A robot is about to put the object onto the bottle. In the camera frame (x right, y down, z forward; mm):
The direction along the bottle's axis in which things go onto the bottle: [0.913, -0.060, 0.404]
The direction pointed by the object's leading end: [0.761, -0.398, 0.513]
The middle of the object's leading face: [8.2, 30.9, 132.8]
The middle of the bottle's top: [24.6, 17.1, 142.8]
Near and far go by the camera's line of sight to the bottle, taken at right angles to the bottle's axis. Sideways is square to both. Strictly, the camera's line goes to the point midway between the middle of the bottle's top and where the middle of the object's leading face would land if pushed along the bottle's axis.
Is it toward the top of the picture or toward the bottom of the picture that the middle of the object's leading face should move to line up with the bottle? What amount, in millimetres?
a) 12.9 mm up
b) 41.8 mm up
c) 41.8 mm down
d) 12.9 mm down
a
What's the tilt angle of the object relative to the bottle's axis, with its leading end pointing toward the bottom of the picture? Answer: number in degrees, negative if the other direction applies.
-22
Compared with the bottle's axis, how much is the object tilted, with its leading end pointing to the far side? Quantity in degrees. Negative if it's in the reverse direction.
5
